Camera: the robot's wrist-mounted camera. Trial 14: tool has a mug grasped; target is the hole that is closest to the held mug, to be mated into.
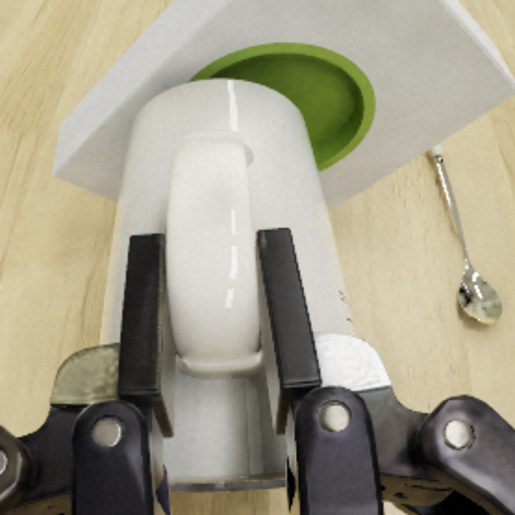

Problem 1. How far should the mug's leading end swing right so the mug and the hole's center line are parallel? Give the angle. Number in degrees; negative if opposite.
-1

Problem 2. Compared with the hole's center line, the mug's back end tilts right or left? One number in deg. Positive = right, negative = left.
-1

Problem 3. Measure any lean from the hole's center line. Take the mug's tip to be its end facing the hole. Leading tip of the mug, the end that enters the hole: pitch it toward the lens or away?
Away

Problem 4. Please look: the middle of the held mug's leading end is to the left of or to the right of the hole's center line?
left

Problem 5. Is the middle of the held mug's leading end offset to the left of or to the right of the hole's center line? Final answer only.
left
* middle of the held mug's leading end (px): (218,137)
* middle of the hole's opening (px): (274,122)
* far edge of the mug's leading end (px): (226,184)
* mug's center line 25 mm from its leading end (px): (220,191)
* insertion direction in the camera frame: [-0.08, -0.77, 0.63]
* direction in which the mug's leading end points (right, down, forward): [-0.06, -0.80, 0.60]
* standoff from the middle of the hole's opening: 2.2 mm
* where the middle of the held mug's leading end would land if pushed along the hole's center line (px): (217,132)
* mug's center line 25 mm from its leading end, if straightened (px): (221,189)
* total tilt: 3°
